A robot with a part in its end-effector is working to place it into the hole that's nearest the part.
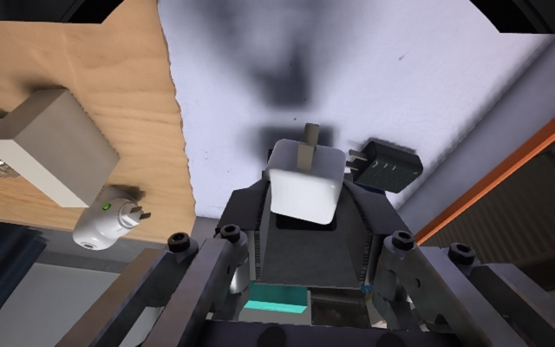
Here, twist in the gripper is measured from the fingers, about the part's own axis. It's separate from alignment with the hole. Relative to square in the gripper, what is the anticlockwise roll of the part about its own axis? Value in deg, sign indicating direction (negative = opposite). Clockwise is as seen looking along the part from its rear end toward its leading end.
-13
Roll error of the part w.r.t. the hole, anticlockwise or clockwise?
Clockwise
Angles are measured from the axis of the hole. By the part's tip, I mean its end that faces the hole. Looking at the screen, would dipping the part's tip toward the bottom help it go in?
No
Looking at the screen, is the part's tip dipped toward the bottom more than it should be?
Yes
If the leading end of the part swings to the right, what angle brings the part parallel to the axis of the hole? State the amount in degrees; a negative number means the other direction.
1
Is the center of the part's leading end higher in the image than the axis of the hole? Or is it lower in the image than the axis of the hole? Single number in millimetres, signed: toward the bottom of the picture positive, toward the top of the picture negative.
-0.7
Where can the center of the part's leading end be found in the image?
[302, 203]
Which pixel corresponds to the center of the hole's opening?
[305, 209]
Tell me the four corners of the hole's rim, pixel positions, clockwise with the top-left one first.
[276, 189], [335, 191], [337, 231], [274, 228]
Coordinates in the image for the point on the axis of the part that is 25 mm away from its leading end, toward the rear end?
[305, 175]
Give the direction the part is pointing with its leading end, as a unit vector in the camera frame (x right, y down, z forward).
[0.02, 0.63, 0.78]
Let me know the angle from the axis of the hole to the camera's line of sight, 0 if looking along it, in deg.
15
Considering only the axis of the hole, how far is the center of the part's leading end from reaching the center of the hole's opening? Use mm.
Can't tell exactly from nearly end-on: roughly 5 to 21 mm. A look from the side would help.
